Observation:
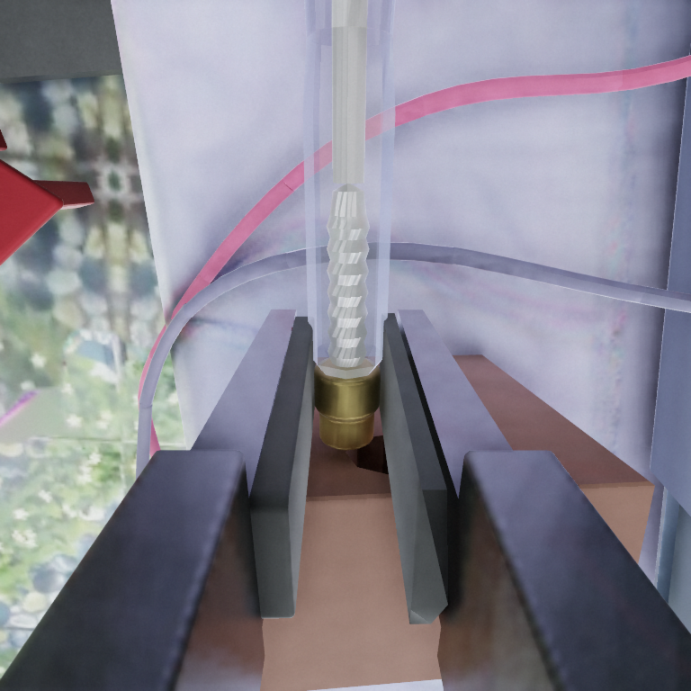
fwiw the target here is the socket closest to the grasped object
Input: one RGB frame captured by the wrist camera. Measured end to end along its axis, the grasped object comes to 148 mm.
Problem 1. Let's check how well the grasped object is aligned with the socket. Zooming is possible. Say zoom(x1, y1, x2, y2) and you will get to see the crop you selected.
zoom(180, 150, 560, 530)
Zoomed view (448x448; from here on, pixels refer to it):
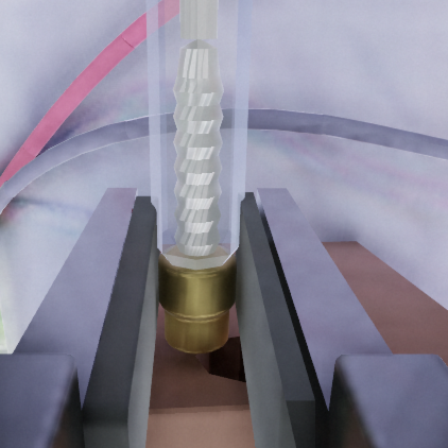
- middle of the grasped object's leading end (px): (196, 340)
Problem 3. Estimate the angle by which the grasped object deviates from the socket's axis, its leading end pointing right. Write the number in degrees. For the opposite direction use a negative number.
0
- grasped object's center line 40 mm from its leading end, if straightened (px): (201, 48)
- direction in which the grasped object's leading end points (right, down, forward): [0.00, 0.93, 0.36]
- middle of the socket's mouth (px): (243, 357)
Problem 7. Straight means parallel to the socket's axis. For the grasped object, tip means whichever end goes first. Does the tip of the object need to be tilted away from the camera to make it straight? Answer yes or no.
no
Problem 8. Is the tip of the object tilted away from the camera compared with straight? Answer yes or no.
yes
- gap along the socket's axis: 2.3 mm
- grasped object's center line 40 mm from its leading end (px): (198, 49)
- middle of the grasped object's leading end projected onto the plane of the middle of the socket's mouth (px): (196, 355)
